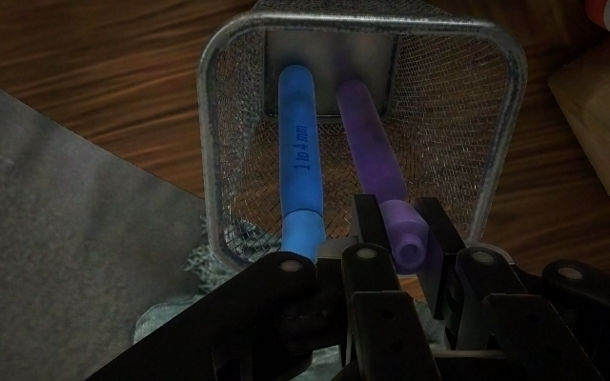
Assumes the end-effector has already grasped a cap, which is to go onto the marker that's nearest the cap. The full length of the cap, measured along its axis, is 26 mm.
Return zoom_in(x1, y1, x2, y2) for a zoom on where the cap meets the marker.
zoom_in(250, 90, 520, 360)
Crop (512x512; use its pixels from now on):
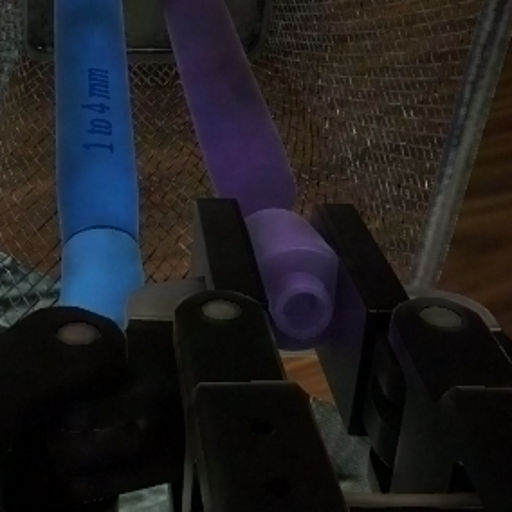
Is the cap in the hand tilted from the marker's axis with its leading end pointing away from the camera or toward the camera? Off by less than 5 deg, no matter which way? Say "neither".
away
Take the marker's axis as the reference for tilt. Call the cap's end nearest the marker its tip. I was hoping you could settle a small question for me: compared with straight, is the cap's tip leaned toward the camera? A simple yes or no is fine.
No
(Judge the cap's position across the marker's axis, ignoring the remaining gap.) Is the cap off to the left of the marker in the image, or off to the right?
It's off to the left.
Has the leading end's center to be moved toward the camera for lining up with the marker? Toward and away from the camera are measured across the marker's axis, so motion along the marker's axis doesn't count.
no
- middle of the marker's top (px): (258, 195)
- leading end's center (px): (271, 250)
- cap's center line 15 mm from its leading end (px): (287, 283)
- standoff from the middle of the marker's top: 28.5 mm
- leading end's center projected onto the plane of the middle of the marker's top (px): (244, 160)
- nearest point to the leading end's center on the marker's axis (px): (287, 286)
